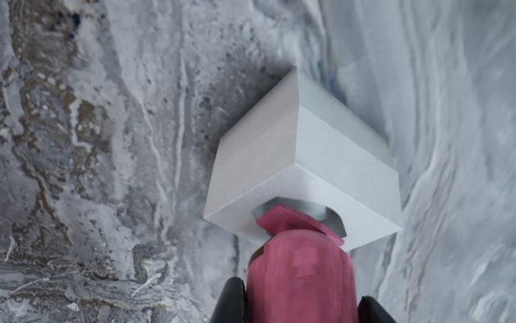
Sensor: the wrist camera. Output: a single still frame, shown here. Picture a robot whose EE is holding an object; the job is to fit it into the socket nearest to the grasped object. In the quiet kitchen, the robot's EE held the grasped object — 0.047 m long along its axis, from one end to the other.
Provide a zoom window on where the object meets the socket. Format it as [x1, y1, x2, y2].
[210, 133, 400, 323]
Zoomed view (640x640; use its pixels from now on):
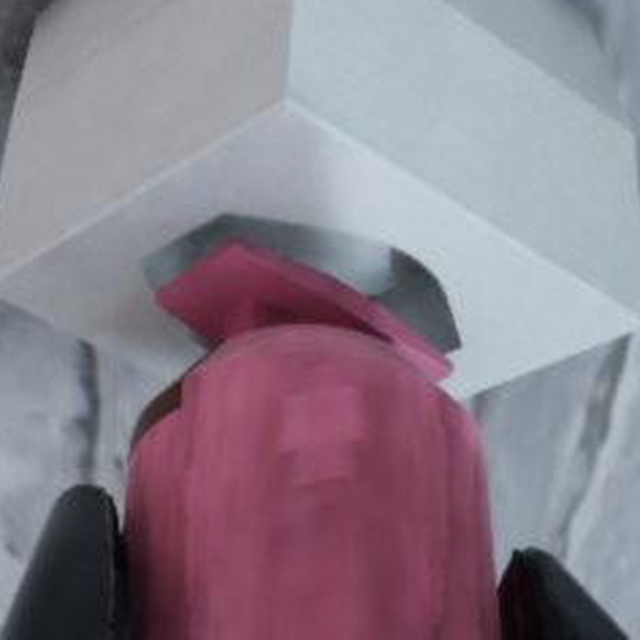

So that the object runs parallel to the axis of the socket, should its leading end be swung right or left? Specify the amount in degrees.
2.6 degrees right

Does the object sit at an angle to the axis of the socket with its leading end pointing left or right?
Left

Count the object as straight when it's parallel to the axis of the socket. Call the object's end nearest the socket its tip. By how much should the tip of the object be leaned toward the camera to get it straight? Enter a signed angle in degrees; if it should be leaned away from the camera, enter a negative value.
7.4°

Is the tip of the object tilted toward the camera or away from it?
away
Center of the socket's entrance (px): [302, 305]
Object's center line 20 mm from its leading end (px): [305, 494]
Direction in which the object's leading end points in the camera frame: [0.07, -0.71, 0.71]
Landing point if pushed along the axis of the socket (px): [307, 304]
